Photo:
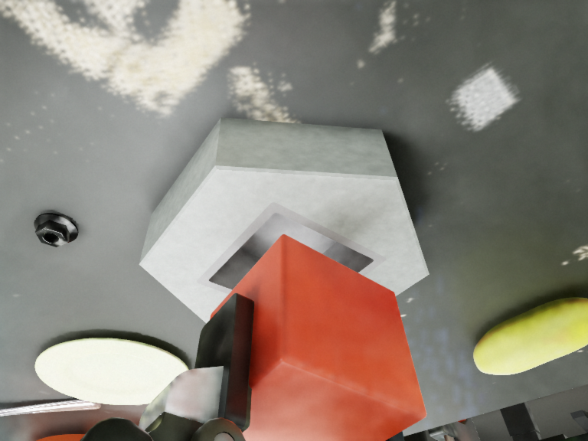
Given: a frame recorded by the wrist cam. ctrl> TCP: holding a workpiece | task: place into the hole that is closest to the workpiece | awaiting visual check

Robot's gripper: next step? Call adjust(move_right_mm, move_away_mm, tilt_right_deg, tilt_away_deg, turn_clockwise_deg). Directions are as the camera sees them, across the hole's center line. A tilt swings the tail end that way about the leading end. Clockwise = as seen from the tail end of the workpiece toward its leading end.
adjust(-3.2, 11.5, 2, 8, 1)
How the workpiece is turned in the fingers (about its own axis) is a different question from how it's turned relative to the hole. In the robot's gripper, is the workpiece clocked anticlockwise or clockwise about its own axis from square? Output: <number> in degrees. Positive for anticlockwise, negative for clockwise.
1
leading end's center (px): (300,302)
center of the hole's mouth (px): (290,270)
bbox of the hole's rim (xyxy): [207, 211, 374, 314]
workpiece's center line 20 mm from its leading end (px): (302,351)
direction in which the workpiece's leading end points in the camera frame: [-0.01, -0.62, 0.79]
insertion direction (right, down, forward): [-0.05, -0.72, 0.69]
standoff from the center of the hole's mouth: 22.9 mm
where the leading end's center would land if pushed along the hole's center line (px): (297,252)
